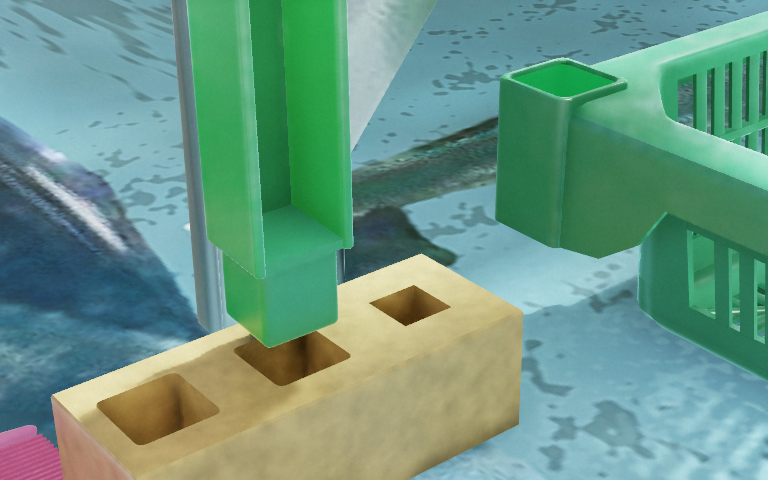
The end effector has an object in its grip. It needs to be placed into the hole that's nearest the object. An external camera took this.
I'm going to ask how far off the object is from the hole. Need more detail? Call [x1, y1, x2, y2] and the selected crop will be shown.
[60, 40, 500, 480]
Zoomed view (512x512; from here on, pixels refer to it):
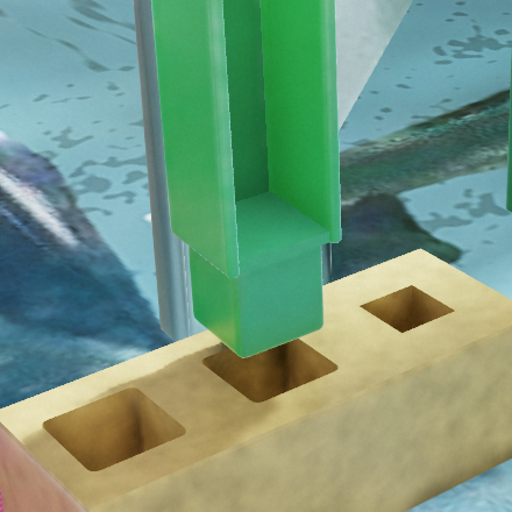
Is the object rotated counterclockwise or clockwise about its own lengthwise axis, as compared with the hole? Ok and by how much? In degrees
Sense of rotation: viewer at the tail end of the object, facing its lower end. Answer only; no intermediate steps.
2.8 degrees clockwise
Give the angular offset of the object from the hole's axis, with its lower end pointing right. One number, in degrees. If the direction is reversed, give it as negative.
0.1
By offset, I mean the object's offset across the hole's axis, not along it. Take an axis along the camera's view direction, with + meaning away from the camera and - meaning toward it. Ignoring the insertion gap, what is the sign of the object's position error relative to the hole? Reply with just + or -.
+
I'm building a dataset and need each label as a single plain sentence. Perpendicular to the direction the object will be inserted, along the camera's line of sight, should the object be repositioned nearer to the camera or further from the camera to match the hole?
It should be repositioned nearer to the camera.
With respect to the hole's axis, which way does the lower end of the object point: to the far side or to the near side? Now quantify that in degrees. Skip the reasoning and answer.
1.4 degrees to the far side
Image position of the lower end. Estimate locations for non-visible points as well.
(258, 325)
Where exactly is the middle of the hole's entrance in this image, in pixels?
(269, 364)
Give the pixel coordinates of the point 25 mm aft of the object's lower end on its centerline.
(251, 193)
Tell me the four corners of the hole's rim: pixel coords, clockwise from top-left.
(198, 360), (282, 327), (342, 368), (255, 404)
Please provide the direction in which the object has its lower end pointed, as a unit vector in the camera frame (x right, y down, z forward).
[0.01, 0.88, 0.48]
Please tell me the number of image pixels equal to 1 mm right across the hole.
6.0
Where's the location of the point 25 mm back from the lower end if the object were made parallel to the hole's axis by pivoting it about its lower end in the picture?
(251, 192)
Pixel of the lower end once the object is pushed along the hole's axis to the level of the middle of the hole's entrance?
(260, 352)
